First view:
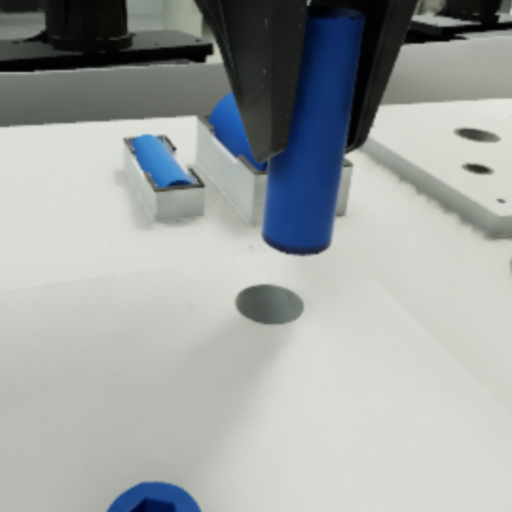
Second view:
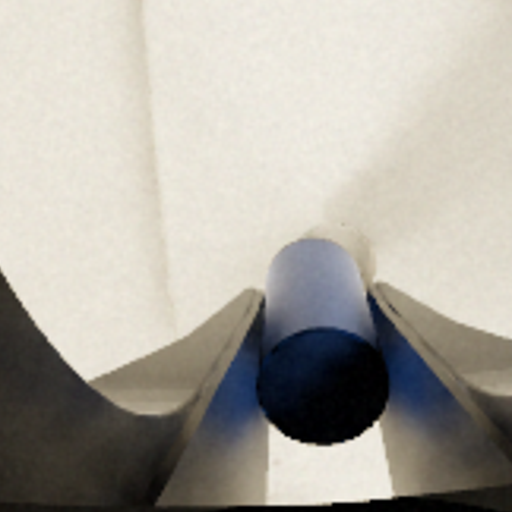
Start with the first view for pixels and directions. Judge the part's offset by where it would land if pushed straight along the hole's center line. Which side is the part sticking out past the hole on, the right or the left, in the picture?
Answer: right

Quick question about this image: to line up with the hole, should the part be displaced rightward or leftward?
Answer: It should be displaced leftward.
